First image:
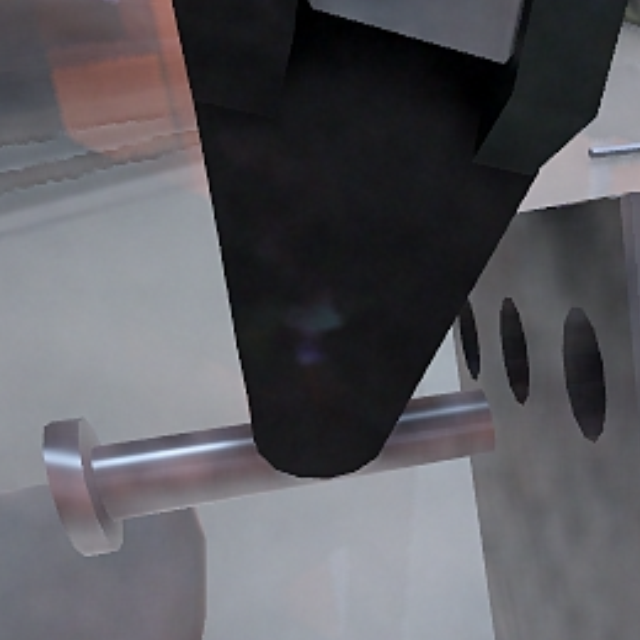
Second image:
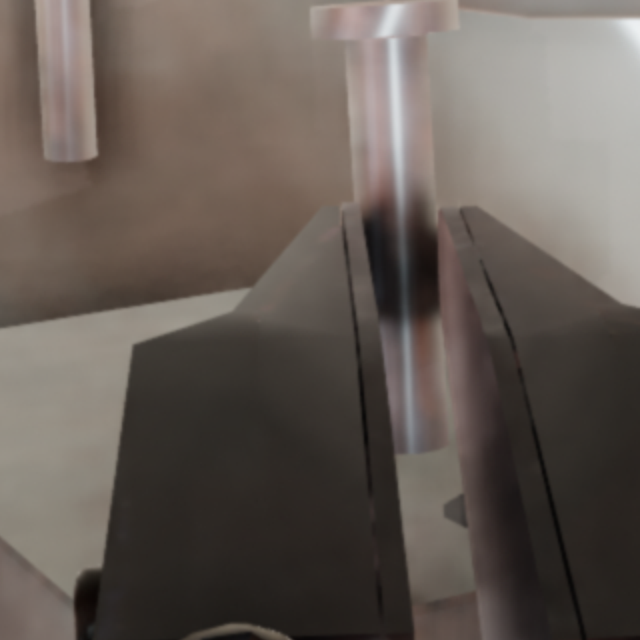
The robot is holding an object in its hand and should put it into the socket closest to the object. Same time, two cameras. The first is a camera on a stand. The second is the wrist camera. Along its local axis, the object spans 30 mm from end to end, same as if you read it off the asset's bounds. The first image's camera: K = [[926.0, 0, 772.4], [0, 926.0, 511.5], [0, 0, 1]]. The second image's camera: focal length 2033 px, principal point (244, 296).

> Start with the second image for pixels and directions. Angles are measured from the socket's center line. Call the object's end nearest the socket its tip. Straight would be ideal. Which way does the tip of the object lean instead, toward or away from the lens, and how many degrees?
Toward the lens, 3°

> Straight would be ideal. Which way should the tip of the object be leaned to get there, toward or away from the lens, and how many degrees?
Away from the lens, 3°

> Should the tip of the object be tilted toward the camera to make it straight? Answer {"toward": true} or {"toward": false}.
{"toward": false}

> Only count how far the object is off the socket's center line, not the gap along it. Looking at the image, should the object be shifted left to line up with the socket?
No

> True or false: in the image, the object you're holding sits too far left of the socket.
True

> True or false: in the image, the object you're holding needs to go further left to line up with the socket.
False

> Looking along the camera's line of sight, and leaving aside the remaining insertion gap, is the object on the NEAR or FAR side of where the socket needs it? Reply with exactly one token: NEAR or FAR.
FAR
